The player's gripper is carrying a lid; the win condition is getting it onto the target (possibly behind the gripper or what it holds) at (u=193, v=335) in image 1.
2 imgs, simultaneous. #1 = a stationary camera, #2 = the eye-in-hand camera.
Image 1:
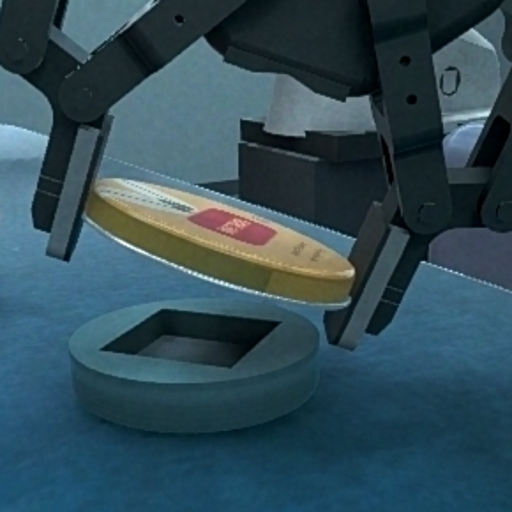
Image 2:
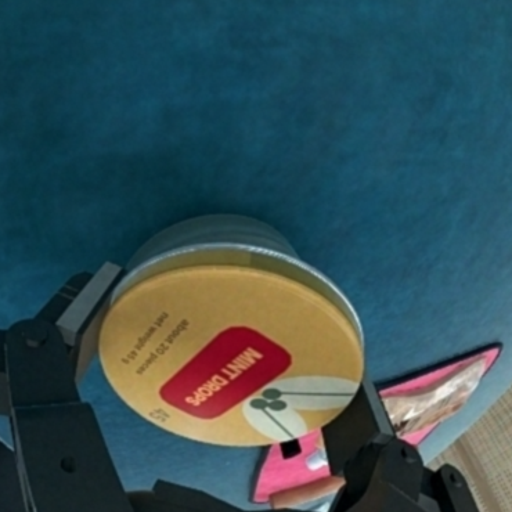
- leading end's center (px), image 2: (230, 359)
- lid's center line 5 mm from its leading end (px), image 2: (228, 372)
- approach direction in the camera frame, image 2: [-0.26, -0.68, 0.69]
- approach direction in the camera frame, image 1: [0.05, 0.94, 0.33]
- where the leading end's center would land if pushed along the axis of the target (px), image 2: (211, 298)
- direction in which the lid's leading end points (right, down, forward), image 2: [0.08, -0.62, 0.78]
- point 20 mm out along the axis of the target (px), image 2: (232, 362)
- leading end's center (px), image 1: (215, 254)
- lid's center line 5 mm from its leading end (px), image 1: (221, 237)
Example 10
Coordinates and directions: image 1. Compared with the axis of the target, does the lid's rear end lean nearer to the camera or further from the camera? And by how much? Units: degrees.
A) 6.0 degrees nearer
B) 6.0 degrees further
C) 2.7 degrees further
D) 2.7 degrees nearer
C
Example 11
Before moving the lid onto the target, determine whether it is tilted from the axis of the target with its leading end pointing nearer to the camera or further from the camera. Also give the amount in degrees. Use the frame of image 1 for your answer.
nearer, 2.7 degrees
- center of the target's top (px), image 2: (219, 320)
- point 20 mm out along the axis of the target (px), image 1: (190, 270)
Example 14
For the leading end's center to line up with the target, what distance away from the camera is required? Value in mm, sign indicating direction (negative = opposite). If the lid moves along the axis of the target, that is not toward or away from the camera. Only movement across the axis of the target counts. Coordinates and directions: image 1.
9.3
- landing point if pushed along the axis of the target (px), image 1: (217, 345)
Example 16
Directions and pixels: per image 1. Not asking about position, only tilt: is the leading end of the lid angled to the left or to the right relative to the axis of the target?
left
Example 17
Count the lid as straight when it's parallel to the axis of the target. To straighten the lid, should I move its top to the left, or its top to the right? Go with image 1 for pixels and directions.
Top to the left
